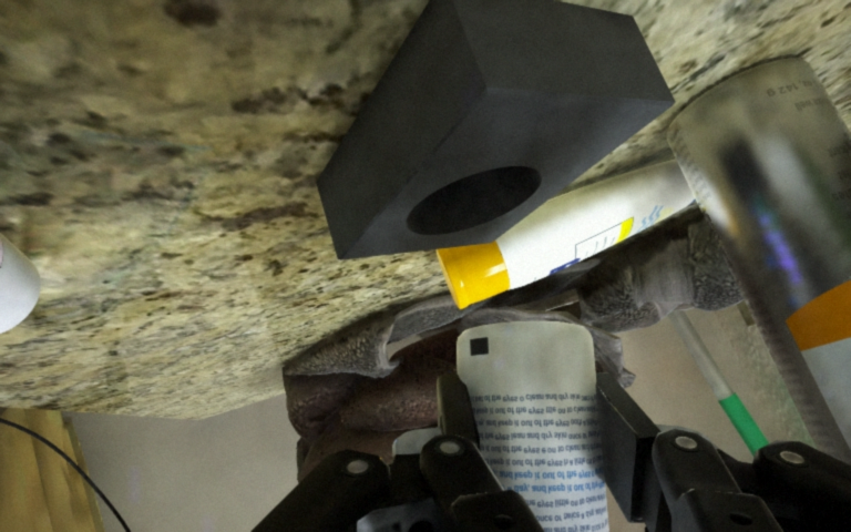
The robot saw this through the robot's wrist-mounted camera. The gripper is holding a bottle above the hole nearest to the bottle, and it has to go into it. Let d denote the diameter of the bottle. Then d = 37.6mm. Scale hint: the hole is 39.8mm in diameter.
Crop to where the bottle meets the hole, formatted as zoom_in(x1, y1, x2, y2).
zoom_in(250, 30, 730, 510)
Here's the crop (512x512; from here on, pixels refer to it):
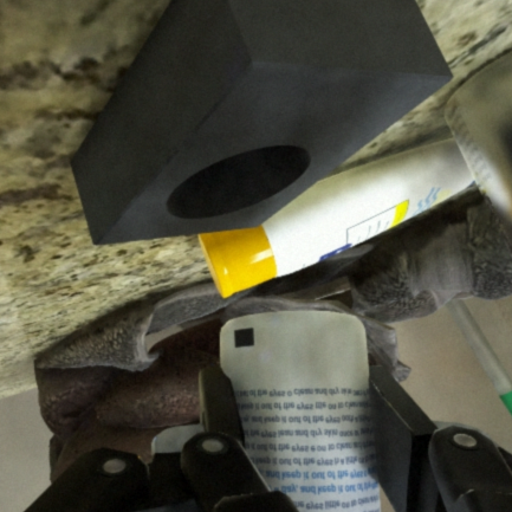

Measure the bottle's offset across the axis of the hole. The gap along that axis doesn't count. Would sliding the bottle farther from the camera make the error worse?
Yes

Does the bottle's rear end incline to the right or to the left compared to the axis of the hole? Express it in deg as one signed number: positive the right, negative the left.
-16.7

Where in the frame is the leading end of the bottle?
[290, 319]

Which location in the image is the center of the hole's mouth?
[238, 185]

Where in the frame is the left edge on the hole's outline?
[168, 211]

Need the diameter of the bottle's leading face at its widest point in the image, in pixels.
136

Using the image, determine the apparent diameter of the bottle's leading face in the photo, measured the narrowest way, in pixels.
18

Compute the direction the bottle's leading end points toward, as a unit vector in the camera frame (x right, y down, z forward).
[-0.01, -0.97, 0.25]

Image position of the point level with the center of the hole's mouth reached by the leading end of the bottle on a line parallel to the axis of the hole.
[246, 198]

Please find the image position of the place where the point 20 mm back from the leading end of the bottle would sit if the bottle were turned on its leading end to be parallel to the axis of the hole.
[317, 393]
